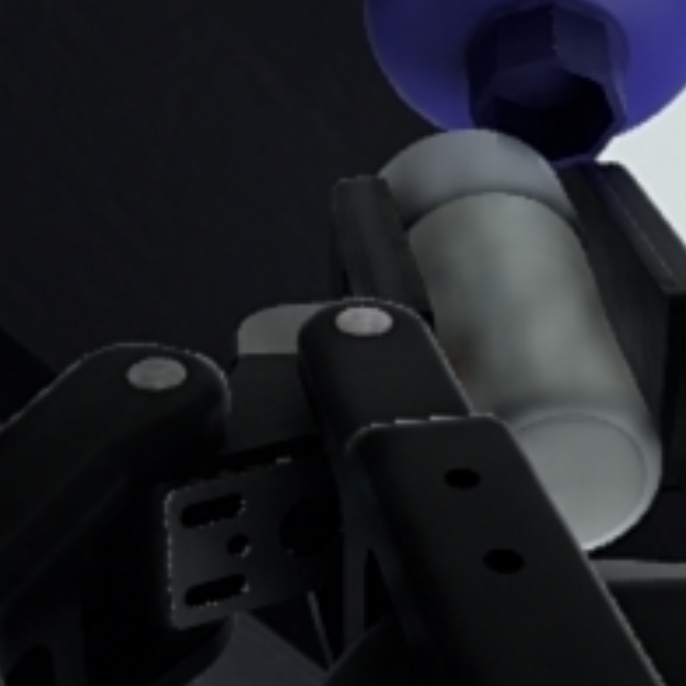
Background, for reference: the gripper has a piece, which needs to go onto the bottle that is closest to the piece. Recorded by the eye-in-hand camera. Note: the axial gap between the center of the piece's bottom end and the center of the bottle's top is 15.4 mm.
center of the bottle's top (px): (547, 115)
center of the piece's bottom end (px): (461, 220)
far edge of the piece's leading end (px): (471, 306)
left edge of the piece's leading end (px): (360, 231)
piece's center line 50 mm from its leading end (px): (560, 473)
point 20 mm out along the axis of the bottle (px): (555, 228)
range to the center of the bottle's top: 19.1 cm
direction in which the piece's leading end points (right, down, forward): [-0.02, -0.41, 0.91]
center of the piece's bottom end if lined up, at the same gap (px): (553, 200)
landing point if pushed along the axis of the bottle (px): (461, 136)
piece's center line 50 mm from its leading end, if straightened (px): (461, 585)

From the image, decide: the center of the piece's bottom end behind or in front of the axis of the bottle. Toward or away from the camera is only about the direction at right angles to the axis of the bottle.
behind

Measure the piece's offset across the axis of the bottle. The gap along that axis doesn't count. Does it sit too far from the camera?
Yes.

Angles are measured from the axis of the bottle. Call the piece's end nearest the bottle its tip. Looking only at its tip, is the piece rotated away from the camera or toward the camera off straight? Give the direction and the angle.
Away from the camera, 17°

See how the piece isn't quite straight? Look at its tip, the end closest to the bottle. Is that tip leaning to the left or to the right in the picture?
Left

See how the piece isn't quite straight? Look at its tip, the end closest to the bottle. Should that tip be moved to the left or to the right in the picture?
Right
